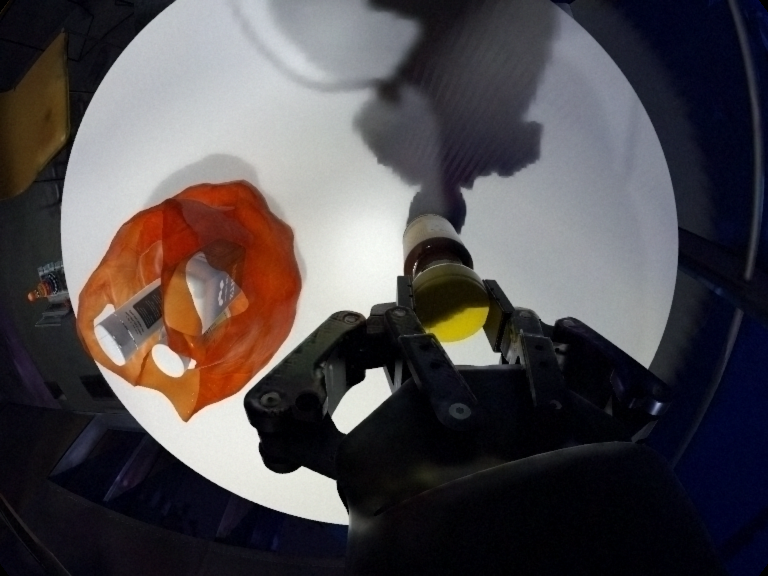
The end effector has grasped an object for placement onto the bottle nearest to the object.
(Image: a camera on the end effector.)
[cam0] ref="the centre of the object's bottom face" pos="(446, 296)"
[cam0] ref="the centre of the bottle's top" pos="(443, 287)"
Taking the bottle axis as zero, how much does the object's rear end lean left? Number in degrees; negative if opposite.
3.5
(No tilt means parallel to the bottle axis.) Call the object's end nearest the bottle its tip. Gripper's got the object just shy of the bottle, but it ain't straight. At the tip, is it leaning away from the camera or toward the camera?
Toward
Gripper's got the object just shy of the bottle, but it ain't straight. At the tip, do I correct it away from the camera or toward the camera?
Away
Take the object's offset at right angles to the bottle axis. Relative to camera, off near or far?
Near
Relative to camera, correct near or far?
Far
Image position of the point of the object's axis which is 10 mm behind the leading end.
(449, 308)
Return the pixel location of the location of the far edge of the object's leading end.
(454, 323)
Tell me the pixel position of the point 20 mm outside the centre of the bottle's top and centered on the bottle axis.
(448, 301)
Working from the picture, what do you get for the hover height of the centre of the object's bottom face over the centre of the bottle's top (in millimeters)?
36.5
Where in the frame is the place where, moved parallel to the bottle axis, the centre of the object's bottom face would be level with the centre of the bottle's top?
(438, 269)
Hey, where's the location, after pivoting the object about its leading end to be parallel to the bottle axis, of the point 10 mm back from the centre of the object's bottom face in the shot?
(449, 305)
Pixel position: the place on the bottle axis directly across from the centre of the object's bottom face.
(452, 316)
